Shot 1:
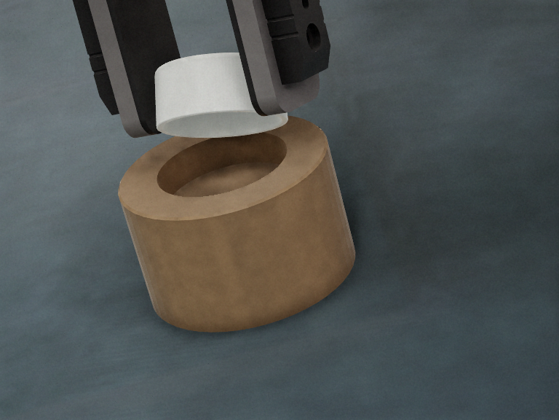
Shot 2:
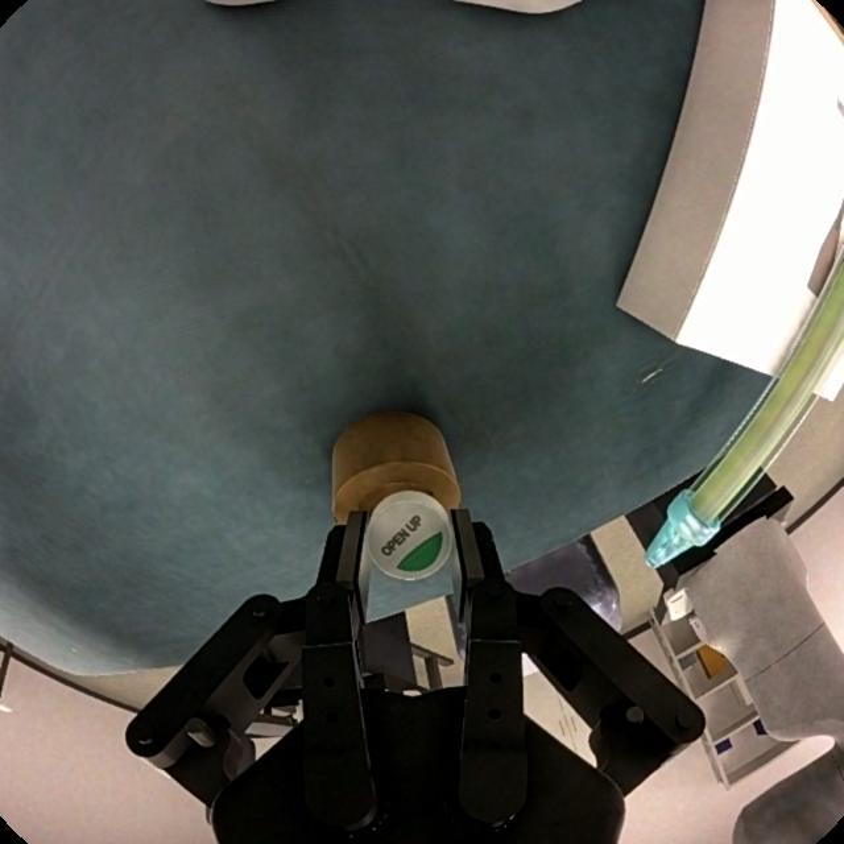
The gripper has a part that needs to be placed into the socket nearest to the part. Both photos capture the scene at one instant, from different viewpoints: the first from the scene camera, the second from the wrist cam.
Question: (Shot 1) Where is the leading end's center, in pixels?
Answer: (222, 124)
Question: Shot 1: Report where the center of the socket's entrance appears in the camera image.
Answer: (221, 163)
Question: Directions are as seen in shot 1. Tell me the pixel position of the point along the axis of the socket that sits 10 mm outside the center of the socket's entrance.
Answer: (211, 126)
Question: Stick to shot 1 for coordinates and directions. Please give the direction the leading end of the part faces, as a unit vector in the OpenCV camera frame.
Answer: [0.07, 0.99, -0.15]
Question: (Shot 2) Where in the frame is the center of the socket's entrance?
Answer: (397, 509)
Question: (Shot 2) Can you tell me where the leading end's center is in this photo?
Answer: (409, 529)
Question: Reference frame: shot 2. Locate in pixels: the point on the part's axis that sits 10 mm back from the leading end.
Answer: (409, 538)
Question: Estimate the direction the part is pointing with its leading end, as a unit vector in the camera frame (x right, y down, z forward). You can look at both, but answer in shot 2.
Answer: [-0.02, -0.03, 1.00]
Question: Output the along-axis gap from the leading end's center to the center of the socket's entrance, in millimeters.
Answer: 10.4 mm
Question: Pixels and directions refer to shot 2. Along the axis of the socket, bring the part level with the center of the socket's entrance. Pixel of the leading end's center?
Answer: (405, 509)
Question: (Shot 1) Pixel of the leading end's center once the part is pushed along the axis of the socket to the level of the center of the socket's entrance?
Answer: (233, 163)
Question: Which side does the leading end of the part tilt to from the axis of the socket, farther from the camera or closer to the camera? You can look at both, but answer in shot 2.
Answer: Farther
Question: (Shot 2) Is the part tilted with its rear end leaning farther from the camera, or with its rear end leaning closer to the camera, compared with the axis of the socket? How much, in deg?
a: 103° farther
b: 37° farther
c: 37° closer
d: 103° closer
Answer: c
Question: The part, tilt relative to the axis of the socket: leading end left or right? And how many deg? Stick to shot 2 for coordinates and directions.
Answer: Right, 4°
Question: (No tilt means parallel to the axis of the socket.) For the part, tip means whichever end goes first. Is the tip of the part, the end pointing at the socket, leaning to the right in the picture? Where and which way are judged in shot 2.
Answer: Yes
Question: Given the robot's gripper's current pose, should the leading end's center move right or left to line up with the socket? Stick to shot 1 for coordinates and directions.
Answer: Left
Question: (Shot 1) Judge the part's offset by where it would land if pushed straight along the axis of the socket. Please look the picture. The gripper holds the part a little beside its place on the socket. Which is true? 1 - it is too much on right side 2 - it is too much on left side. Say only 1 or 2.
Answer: 1
